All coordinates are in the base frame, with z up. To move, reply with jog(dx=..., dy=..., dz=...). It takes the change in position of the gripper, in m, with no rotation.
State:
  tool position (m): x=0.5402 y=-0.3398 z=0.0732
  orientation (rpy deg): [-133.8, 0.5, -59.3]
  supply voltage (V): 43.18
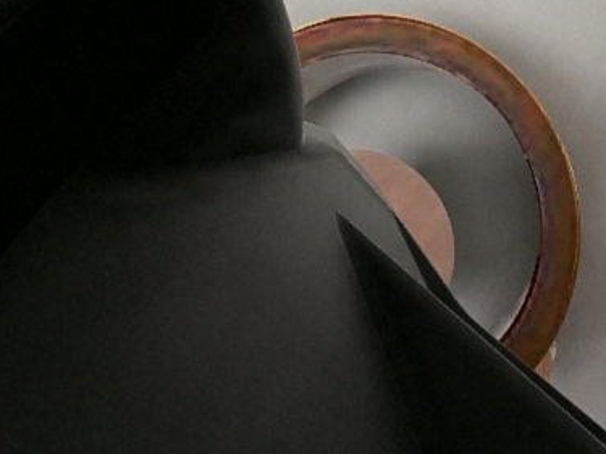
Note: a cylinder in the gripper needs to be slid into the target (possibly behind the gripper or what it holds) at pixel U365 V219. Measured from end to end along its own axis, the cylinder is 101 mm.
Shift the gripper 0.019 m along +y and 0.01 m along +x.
jog(dx=0.0100, dy=0.0190, dz=0.0000)
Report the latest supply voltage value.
43.18 V
